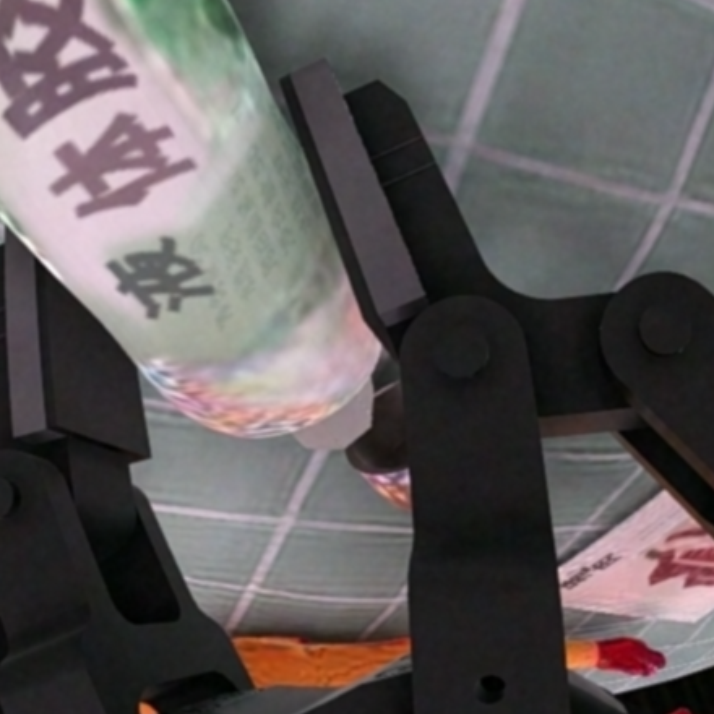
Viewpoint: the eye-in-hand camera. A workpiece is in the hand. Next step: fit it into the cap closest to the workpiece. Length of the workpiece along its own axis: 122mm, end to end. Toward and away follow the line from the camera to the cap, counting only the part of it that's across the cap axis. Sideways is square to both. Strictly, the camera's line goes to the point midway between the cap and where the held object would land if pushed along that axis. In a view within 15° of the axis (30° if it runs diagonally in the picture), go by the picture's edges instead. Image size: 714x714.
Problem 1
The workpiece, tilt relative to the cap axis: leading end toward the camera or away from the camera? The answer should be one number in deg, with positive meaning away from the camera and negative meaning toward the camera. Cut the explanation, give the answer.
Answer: +9.1

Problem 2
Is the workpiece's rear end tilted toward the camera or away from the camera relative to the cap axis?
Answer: Toward
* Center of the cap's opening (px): [397, 426]
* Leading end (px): [334, 405]
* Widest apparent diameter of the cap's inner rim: 101 px
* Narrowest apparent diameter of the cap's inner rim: 75 px
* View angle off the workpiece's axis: 35.7°
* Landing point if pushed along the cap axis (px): [362, 443]
